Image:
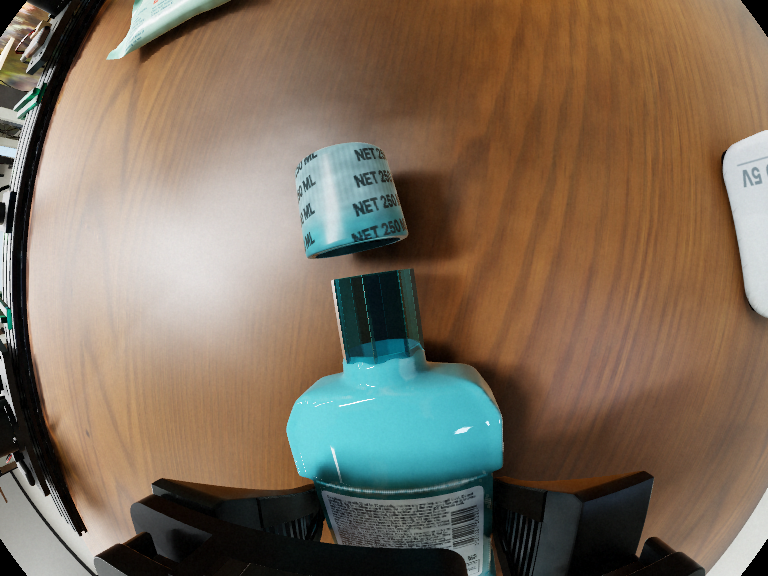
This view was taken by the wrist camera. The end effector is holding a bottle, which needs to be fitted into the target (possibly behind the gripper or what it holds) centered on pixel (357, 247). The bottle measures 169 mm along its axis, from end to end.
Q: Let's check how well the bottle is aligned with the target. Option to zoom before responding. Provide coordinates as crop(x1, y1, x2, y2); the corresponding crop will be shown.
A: crop(190, 170, 540, 520)
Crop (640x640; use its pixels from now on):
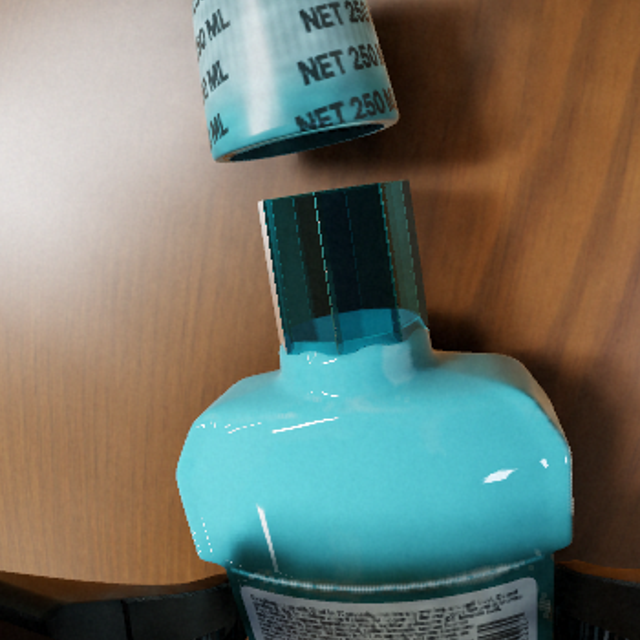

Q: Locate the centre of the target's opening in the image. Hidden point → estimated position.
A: [306, 142]

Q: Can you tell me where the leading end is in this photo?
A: [331, 190]

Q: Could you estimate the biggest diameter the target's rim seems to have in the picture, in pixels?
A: 160 px

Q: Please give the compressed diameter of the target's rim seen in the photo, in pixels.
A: 16 px

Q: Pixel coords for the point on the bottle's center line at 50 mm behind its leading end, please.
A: [371, 453]

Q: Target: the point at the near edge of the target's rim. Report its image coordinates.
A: [303, 133]

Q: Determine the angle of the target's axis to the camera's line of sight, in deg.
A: 84.2°

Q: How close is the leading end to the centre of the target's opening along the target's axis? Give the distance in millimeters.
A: 9.0 mm

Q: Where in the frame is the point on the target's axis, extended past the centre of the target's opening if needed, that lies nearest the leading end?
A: [318, 193]

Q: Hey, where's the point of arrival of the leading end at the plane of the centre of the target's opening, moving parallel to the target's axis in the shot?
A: [320, 141]

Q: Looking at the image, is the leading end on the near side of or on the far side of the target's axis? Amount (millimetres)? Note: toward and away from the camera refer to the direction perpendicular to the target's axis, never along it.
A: Hard to tell from this view: somewhere between 6.0 mm to the near side and 7.0 mm to the far side. A closer look or another angle would help.

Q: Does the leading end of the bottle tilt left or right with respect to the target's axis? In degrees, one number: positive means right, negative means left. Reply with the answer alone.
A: +4.1

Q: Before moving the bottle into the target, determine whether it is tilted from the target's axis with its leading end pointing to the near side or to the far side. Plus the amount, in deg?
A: far side, 0.4°
